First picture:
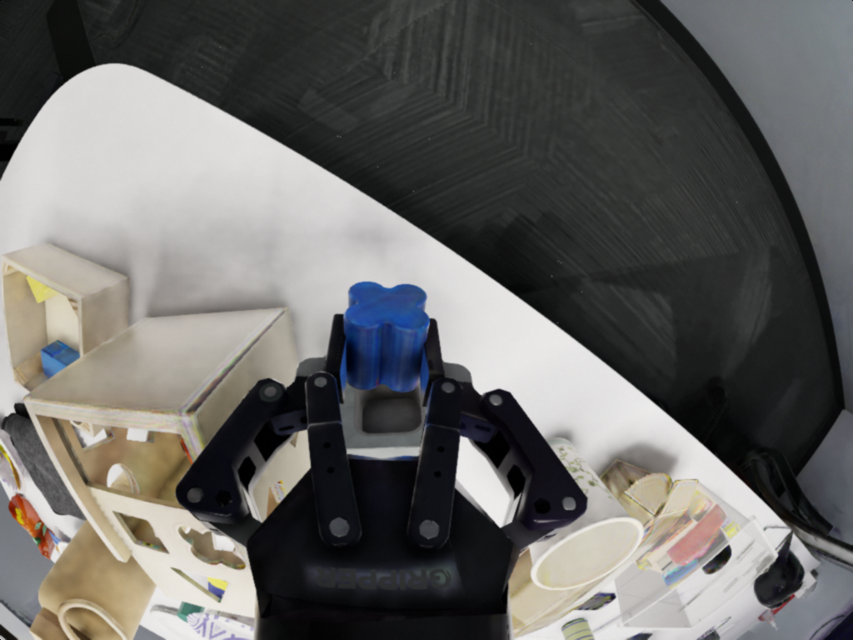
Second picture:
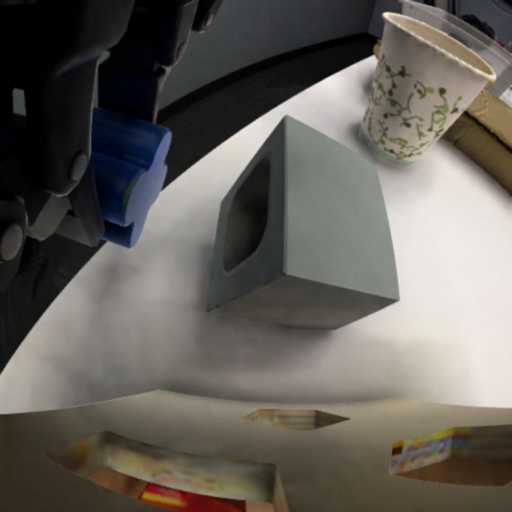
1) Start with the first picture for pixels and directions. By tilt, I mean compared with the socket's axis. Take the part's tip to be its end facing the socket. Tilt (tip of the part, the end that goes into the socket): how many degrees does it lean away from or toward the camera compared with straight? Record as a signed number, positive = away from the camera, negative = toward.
-5°
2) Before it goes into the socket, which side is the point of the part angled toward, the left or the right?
It's angled toward the left.
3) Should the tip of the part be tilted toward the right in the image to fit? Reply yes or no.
yes
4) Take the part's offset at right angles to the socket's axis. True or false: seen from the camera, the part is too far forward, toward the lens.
False
